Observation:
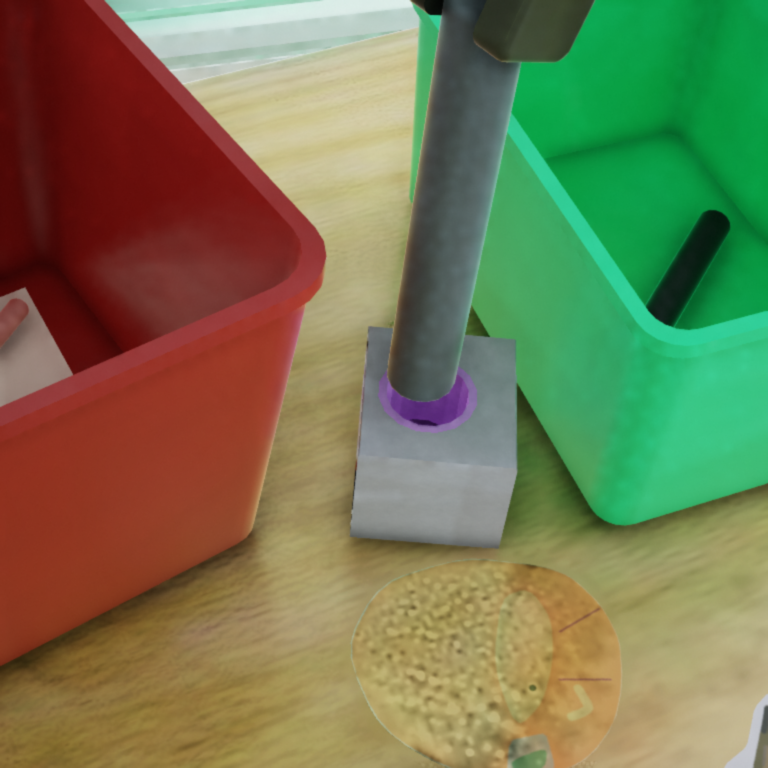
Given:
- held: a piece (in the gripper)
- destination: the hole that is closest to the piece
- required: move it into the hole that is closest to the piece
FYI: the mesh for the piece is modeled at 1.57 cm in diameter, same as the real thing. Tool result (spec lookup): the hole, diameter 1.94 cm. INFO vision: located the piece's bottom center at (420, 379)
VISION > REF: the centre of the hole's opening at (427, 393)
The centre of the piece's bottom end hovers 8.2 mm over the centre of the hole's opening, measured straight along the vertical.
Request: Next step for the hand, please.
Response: Shift the piece 2.3 mm right and 3.1 mm farther from the camera. Then guide it straight in.
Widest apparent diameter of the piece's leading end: 67 px
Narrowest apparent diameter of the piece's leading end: 50 px
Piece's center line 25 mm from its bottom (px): (433, 304)
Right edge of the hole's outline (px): (469, 399)
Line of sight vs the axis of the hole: 40°
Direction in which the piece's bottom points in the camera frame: [-0.10, 0.65, 0.75]
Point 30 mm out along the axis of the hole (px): (441, 306)
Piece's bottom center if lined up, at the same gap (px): (431, 370)
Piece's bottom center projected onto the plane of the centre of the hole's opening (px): (416, 401)
